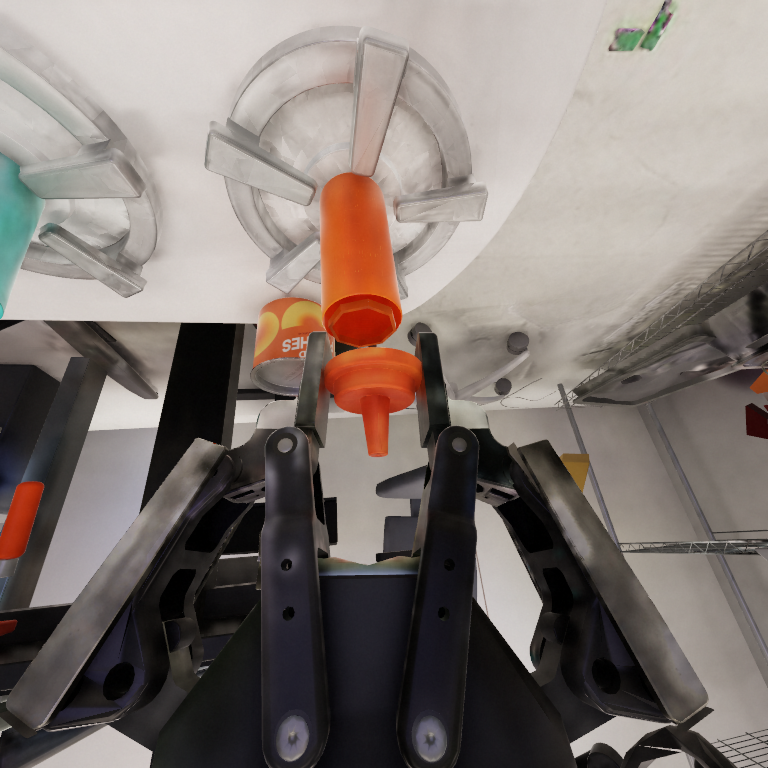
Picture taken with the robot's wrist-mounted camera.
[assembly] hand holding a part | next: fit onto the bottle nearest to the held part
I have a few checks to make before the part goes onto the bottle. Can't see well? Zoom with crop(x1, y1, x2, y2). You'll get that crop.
crop(210, 230, 560, 580)
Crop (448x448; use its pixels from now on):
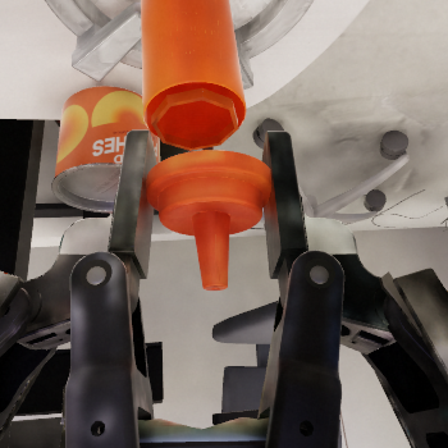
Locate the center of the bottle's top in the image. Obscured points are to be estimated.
(196,126)
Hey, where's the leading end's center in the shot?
(210,180)
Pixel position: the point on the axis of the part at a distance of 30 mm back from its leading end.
(211,287)
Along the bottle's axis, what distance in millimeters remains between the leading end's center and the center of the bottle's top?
28.3 mm
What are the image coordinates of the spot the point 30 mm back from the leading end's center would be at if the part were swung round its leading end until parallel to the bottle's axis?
(218,285)
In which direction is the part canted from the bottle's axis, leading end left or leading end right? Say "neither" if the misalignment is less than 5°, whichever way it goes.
neither
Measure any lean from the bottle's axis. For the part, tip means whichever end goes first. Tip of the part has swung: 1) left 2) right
2
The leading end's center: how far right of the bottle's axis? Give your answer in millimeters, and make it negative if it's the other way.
3.0
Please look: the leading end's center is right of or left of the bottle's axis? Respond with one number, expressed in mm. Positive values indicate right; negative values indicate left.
3.0
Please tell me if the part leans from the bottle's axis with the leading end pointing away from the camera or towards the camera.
towards
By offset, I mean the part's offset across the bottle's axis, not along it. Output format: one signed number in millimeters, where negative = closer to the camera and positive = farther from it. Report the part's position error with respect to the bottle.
-12.6
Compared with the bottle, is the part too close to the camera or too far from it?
Too close
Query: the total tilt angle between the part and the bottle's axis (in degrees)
5°
